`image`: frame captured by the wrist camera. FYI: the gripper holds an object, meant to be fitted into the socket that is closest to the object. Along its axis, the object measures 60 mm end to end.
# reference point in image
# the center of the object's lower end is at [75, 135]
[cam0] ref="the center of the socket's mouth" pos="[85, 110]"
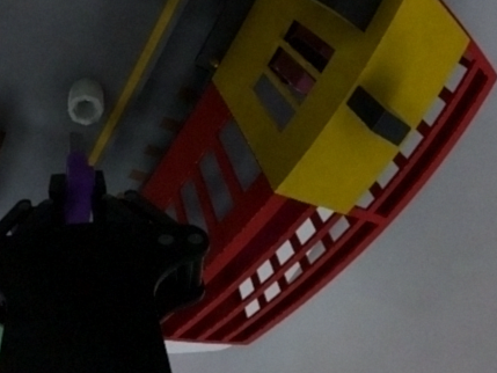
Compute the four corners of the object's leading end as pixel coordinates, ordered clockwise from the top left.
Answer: [70, 130], [82, 131], [81, 140], [69, 140]
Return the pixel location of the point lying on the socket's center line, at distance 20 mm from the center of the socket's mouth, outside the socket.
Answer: [85, 127]
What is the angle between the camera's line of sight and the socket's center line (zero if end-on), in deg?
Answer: 31 degrees
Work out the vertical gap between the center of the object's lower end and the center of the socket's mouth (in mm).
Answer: 28.1 mm
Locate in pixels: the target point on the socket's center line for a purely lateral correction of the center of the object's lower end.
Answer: [84, 134]
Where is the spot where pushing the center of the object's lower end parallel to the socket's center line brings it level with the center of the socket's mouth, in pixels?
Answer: [77, 111]
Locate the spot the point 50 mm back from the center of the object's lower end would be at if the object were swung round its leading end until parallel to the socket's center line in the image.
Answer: [72, 194]
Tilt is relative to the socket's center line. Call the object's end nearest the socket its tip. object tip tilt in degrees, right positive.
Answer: -3
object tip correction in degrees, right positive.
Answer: 3
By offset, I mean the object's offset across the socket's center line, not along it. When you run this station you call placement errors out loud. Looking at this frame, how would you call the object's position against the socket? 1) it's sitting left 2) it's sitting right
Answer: 1
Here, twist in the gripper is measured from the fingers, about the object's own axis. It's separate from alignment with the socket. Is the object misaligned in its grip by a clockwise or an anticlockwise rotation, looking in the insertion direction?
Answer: Clockwise
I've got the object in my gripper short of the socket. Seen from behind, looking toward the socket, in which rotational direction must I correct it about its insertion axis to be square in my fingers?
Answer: Counter-clockwise
